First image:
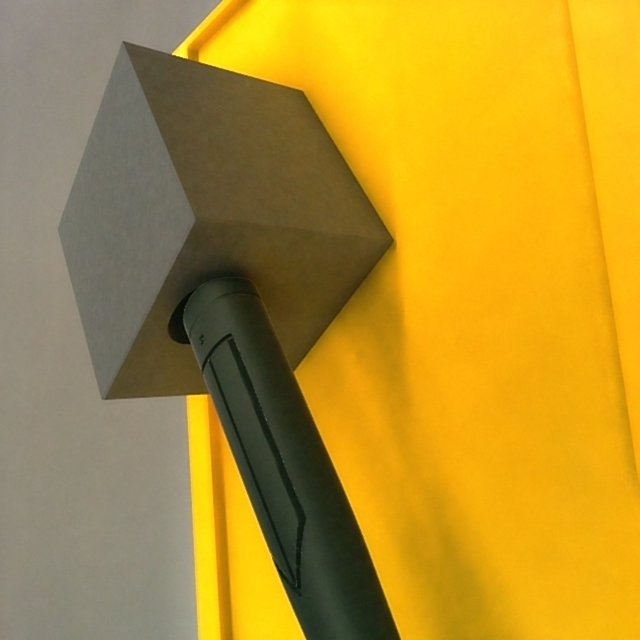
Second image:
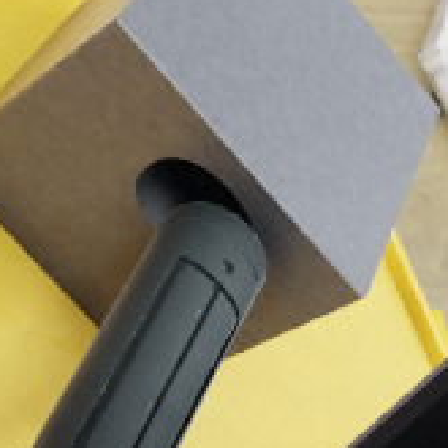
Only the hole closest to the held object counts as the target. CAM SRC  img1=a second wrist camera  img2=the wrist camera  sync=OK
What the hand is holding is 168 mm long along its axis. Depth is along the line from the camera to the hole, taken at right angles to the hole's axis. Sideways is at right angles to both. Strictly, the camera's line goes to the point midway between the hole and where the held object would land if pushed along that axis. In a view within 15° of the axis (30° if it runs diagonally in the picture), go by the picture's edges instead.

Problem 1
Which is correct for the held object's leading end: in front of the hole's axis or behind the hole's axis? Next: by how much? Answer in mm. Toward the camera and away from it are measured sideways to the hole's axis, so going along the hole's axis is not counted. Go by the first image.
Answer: 5 mm in front

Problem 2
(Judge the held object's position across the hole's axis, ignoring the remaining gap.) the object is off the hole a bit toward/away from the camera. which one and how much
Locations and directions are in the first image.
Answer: toward, 5 mm

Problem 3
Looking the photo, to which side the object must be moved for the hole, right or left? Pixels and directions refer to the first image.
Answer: Left

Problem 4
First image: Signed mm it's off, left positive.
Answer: -3 mm

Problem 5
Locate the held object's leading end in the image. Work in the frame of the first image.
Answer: (217, 299)

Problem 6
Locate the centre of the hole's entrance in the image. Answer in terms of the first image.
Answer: (209, 314)

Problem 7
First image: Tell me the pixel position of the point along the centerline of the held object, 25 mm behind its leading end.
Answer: (256, 397)

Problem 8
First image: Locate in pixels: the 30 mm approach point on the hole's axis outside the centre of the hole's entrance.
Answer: (255, 432)

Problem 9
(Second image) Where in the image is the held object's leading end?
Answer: (219, 240)

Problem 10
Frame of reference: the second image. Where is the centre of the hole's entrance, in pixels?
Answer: (194, 213)

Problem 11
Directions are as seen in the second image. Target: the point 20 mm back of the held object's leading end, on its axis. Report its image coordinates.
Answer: (173, 322)

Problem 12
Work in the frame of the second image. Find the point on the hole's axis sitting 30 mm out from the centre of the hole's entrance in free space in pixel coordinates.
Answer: (117, 337)

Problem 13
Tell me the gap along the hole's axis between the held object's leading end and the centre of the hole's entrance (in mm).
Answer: 1

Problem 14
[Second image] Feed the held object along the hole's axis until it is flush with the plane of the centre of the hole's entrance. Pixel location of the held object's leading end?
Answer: (221, 237)

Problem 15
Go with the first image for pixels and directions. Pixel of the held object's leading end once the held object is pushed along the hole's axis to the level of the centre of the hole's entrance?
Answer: (216, 296)
